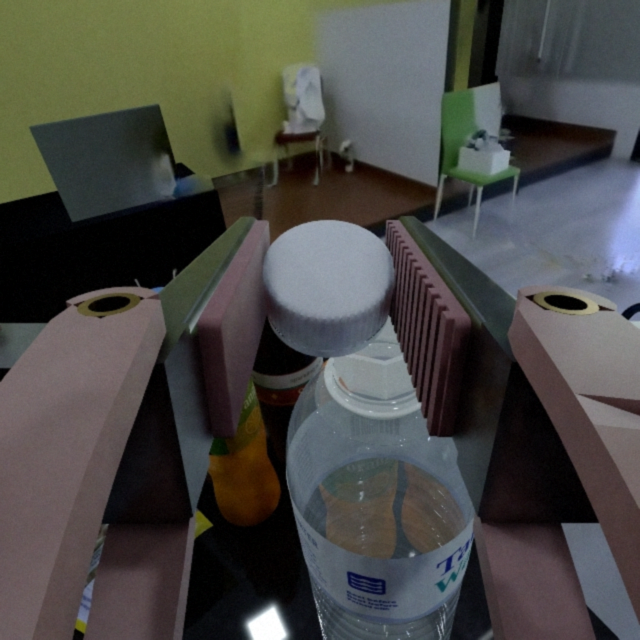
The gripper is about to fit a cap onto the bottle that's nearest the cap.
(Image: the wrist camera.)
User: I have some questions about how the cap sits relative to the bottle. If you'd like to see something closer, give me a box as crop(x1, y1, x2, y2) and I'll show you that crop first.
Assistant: crop(170, 80, 520, 430)
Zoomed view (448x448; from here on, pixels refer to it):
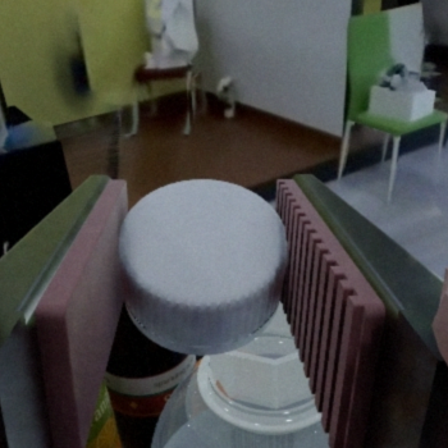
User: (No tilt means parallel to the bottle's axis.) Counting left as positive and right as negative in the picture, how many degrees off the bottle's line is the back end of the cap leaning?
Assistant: -5°
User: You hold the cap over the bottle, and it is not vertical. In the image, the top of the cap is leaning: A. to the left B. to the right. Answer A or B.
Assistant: B
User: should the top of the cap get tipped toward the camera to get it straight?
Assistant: no
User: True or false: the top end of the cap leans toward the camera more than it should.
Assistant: True
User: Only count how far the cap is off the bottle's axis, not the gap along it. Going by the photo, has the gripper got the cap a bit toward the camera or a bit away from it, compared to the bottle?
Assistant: A bit away from the camera, 1.6 mm.
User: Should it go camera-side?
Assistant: Yes.
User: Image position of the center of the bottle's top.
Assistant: (269, 322)
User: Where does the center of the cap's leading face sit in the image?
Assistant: (201, 287)
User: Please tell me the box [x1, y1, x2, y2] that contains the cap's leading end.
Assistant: [124, 230, 280, 355]
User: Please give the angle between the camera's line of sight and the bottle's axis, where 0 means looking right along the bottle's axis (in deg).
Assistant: 52 deg
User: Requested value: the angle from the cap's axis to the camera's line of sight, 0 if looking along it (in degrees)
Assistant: 37 deg
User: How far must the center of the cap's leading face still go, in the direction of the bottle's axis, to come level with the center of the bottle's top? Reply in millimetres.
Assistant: 8.1 mm
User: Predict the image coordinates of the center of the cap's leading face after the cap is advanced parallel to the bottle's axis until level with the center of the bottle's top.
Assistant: (205, 320)
